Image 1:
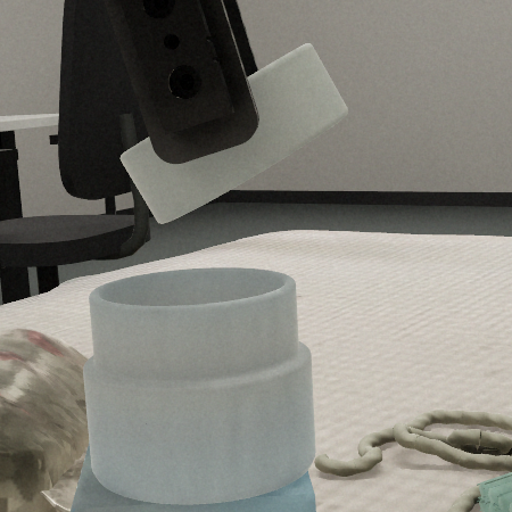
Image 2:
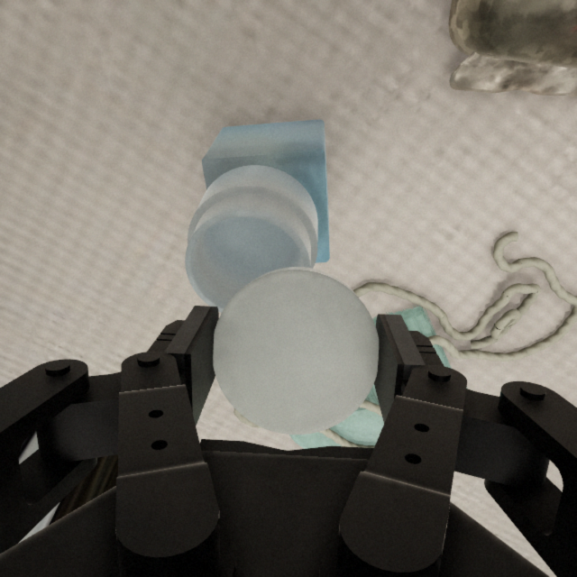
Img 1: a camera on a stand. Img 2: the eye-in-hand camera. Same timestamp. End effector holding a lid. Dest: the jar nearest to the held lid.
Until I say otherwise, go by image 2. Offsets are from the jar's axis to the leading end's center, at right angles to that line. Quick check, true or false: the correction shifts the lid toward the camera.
True

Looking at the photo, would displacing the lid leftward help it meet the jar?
Yes

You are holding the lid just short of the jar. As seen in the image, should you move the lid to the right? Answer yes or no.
No

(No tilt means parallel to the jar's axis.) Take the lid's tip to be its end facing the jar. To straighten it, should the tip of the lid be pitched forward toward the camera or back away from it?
The tip should be pitched forward toward the camera.

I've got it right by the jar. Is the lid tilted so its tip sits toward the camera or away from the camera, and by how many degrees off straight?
Tip away from the camera, 27°

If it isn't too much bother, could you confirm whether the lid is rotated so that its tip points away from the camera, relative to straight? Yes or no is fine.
Yes

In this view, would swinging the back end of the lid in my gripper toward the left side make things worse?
Yes
